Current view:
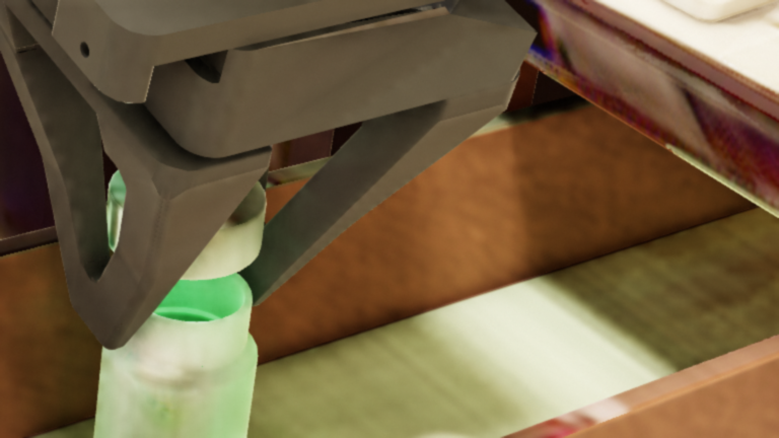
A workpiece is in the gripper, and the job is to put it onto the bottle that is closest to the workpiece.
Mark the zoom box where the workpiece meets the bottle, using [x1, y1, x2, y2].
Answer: [70, 160, 340, 430]
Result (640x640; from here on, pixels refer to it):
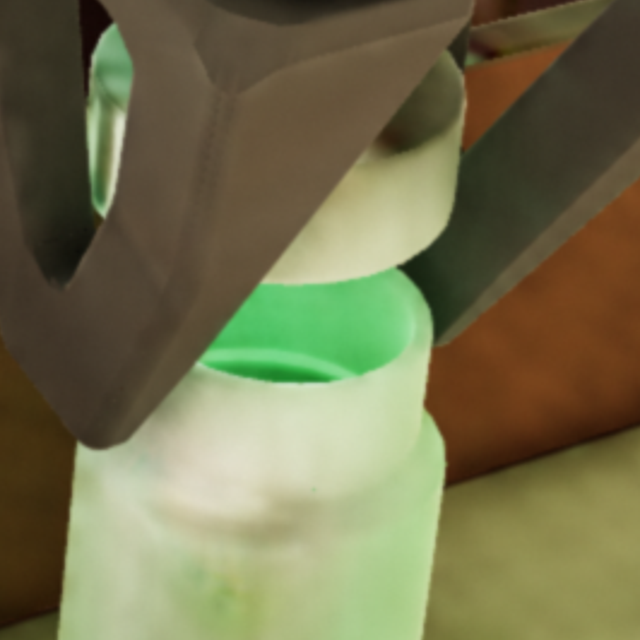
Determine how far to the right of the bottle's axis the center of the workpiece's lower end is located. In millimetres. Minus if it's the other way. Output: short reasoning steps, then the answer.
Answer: Leading end at (268, 189), bottle at (279, 305)
Gap along the axis ≈ 9.3 mm
Pushed straight on, it lands at (256, 288)
Its miss has a component of 24.4 px left
Scale that way ≈ 12.5 px/mm
Offset = 24.4 / 12.5 = 2.0 mm
Answer: -2.0
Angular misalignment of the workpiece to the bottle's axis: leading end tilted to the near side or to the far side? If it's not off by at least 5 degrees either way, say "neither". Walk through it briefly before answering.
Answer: If it were straight, the workpiece would be seen about 59° from end-on
It's seen about 59° from end-on
Its upper end leans 59 - 59 = 0°
Answer: neither
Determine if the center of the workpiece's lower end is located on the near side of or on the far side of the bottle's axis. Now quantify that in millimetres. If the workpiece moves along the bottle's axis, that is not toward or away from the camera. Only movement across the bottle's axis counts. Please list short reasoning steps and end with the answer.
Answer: Leading end at (268, 189), bottle at (279, 305)
Gap along the axis ≈ 9.3 mm
Pushed straight on, it lands at (256, 288)
Its miss has a component of 14.2 px to the far side
Scale that way ≈ 6.55 px/mm
Offset = 14.2 / 6.55 = 2.2 mm
Answer: 2.2 mm to the far side
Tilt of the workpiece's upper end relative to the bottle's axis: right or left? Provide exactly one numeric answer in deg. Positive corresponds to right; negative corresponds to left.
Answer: -1
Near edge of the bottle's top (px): (269, 389)
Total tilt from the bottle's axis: 1 degree
